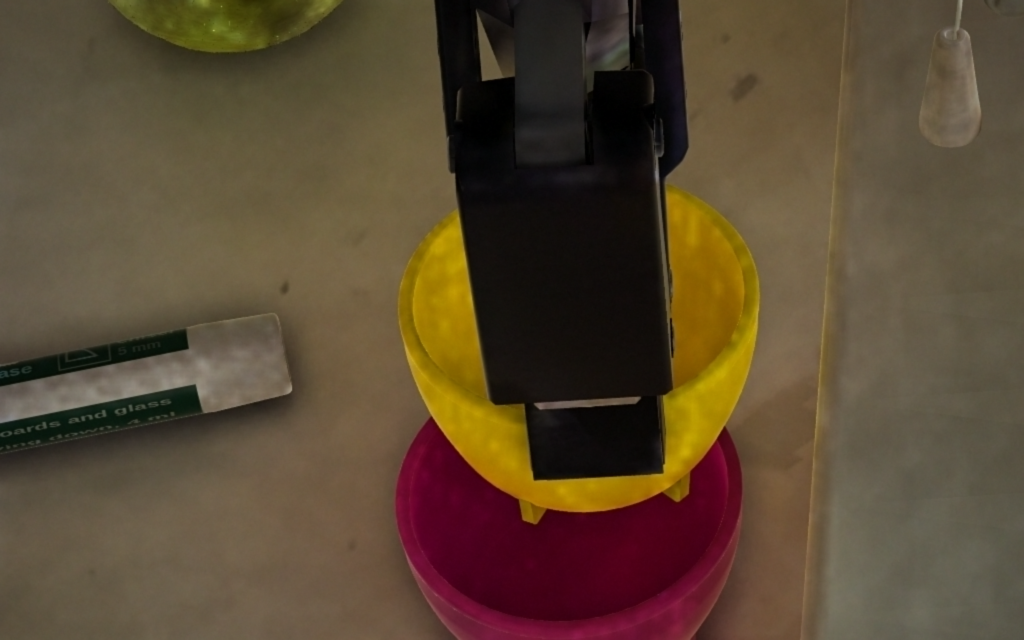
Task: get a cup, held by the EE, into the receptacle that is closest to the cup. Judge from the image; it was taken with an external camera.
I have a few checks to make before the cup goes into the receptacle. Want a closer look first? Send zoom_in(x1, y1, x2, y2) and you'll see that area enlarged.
zoom_in(270, 20, 890, 640)
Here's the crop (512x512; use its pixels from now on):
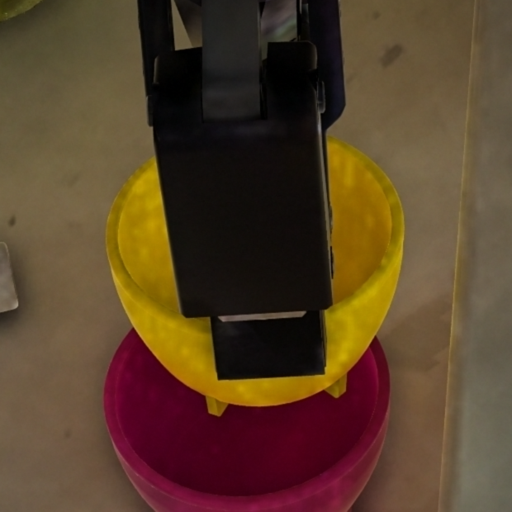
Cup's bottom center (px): (263, 342)
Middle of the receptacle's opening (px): (245, 386)
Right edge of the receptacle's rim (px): (377, 367)
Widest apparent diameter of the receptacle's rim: 265 px
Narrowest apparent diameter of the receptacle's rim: 211 px
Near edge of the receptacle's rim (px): (260, 494)
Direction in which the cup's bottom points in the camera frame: [0.07, 0.70, 0.71]
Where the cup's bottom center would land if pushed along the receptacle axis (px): (264, 349)

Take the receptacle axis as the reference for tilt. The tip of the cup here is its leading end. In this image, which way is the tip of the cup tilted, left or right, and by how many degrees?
Left, 2.1 degrees

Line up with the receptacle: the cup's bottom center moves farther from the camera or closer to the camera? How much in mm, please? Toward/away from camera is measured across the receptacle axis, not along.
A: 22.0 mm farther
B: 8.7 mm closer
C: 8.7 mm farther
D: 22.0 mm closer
B

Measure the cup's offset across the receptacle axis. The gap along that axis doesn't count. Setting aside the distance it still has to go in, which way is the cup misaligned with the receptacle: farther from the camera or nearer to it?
Farther

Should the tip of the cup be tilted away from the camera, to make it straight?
Yes
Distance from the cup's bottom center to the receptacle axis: 10.0 mm
